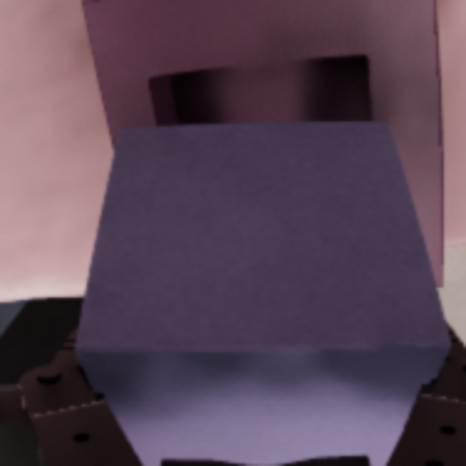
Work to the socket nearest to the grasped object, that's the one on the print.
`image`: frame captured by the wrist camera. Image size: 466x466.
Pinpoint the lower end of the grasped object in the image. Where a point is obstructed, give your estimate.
(256, 218)
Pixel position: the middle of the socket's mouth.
(268, 168)
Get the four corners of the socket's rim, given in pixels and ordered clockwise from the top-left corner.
(146, 77), (368, 53), (381, 256), (186, 266)
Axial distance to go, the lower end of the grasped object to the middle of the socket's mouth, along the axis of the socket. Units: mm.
29.3 mm
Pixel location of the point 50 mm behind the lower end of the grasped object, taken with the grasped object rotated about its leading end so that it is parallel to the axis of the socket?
(225, 315)
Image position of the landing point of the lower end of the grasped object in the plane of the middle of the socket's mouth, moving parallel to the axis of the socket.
(268, 181)
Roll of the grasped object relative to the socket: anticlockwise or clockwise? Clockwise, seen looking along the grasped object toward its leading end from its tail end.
Clockwise
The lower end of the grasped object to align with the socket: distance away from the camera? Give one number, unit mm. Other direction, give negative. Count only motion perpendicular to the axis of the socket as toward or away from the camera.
-4.5
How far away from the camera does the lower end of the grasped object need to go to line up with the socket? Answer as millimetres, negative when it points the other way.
-4.5
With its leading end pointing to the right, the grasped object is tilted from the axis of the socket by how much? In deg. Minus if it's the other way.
-13
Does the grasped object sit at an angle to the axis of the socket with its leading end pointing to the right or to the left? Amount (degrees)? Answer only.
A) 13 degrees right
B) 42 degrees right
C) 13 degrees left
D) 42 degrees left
C
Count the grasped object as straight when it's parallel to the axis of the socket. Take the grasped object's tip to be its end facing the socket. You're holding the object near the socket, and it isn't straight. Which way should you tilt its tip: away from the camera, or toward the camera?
away
